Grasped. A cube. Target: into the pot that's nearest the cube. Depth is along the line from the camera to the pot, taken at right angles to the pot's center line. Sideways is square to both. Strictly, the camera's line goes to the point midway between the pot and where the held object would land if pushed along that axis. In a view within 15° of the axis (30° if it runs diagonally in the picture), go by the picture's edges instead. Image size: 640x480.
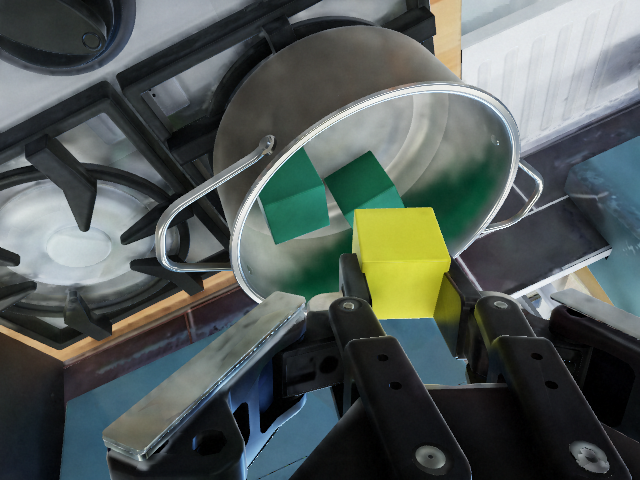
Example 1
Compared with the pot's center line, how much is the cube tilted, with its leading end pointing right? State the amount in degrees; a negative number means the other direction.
12
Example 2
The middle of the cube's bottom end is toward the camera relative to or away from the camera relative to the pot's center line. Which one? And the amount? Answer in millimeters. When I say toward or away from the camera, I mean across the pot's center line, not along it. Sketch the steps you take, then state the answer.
Leading end at (389, 237), pot at (381, 222)
Gap along the axis ≈ 12.4 mm
Pushed straight in, it lands at (376, 215)
Its miss has a component of 9.0 px toward the camera
Scale that way ≈ 1.37 px/mm
Offset = 9.0 / 1.37 = 6.6 mm
Final answer: Toward, 6.6 mm
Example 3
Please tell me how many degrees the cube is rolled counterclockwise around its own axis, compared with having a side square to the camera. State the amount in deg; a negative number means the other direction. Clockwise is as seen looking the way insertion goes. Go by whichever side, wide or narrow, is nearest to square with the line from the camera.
-15
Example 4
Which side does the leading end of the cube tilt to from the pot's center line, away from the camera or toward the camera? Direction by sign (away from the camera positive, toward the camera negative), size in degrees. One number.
18
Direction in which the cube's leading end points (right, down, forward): [-0.03, -0.65, 0.76]
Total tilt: 21°
